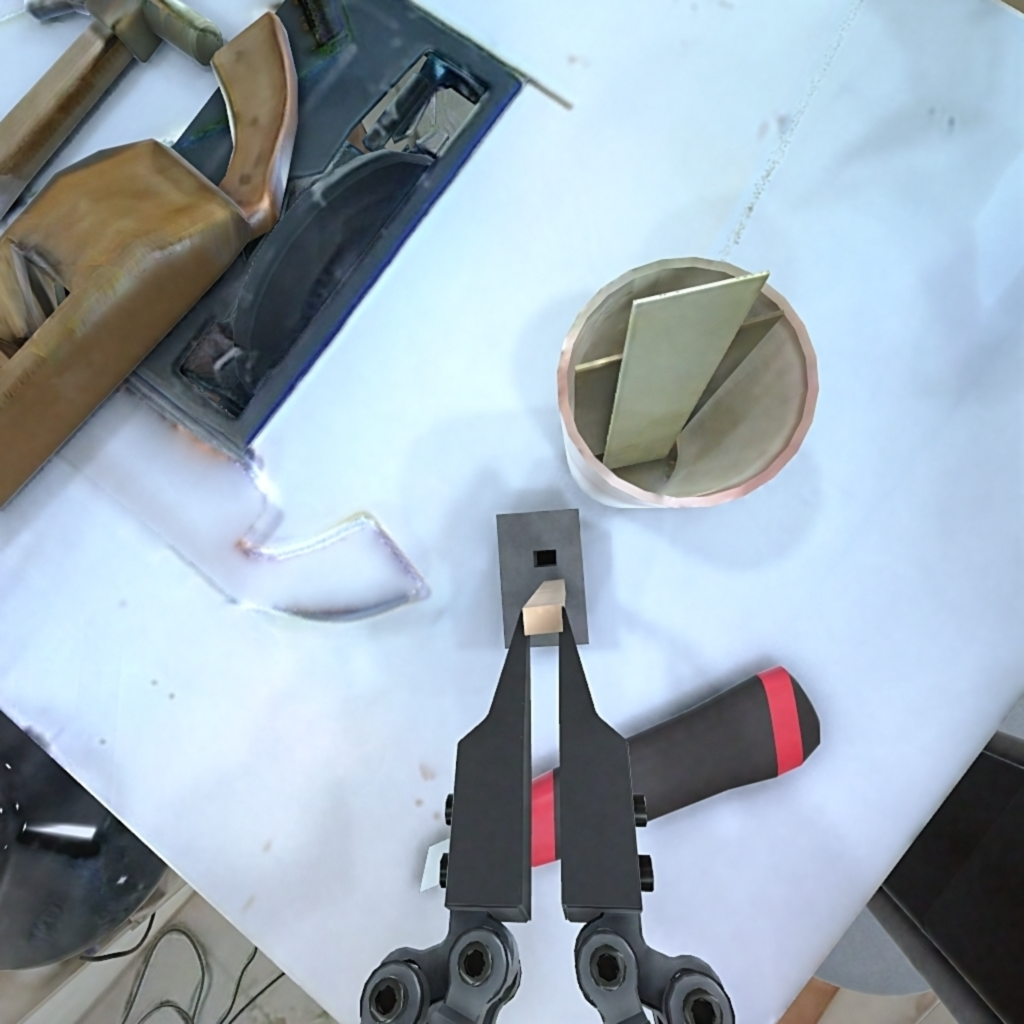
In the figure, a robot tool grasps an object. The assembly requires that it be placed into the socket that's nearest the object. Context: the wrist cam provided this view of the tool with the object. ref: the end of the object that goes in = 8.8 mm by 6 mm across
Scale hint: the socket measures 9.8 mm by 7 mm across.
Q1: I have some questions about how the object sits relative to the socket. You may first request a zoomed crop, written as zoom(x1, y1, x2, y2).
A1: zoom(500, 530, 610, 640)
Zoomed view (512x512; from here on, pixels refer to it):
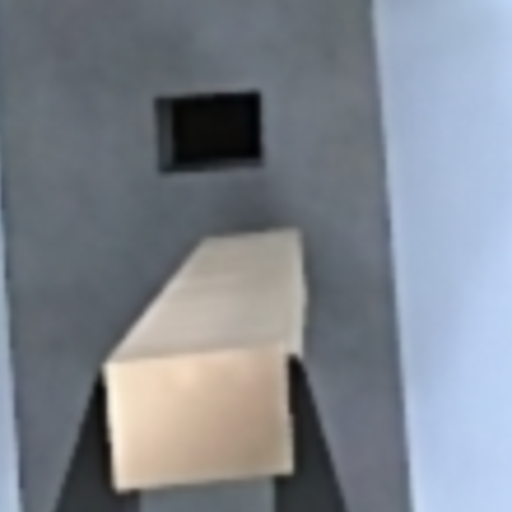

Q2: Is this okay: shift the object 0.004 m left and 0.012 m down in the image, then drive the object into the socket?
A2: No. That move goes the wrong way. Twist the object 3 degrees clockwise, as seen from its tail end. Shift the object 0.004 m left and 0.012 m up in the image. Then slide it straight in.

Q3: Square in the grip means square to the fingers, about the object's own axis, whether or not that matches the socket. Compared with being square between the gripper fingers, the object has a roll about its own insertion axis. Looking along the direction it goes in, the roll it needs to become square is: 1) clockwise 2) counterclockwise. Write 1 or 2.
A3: 1

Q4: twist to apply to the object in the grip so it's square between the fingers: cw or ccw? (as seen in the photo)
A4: cw
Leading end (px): (254, 267)
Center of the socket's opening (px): (208, 132)
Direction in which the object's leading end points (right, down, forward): [0.10, 0.07, 0.99]
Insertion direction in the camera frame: [0.08, 0.07, 0.99]
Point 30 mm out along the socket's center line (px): (200, 137)

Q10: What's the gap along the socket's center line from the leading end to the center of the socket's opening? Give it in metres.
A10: Unclear when looking along the axis: roughly 0.000 to 0.017 m. A side view would settle it.
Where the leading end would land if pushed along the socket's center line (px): (255, 264)
